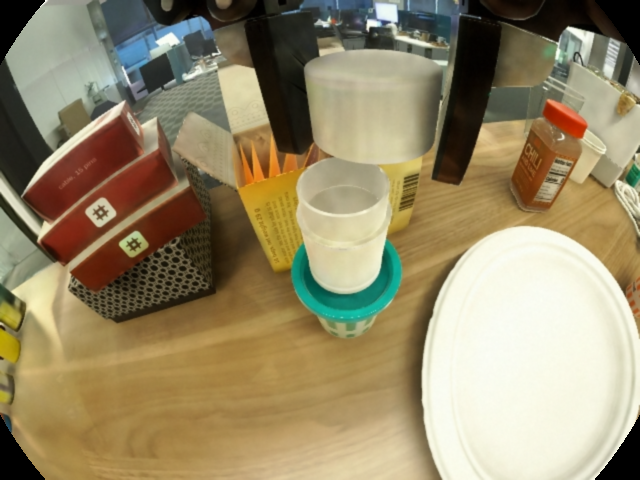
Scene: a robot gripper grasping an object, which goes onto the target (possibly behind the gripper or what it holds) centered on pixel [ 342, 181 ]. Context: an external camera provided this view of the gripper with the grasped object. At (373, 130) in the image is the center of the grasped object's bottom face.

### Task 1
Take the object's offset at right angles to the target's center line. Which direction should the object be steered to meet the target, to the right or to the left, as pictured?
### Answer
It should be steered to the left.

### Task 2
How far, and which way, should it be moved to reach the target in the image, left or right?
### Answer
9.2 mm left

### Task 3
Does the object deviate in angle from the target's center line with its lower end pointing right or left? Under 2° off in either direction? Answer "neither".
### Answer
neither

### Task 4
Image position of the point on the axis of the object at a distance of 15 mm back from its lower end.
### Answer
(373, 77)

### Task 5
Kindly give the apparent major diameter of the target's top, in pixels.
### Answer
94 px

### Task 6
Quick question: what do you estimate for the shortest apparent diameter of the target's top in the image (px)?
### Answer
60 px

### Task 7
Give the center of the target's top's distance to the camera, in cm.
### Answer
8.0 cm

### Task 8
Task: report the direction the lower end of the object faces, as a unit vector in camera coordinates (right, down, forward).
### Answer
[0.12, 0.61, 0.78]

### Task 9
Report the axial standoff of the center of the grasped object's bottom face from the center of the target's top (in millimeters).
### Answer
18.0 mm

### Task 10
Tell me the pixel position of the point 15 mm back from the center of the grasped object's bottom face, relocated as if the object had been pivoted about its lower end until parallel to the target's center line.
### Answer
(374, 77)

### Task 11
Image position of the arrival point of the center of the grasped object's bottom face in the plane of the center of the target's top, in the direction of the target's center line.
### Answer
(372, 181)

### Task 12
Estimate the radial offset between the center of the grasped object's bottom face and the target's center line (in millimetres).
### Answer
9.2 mm
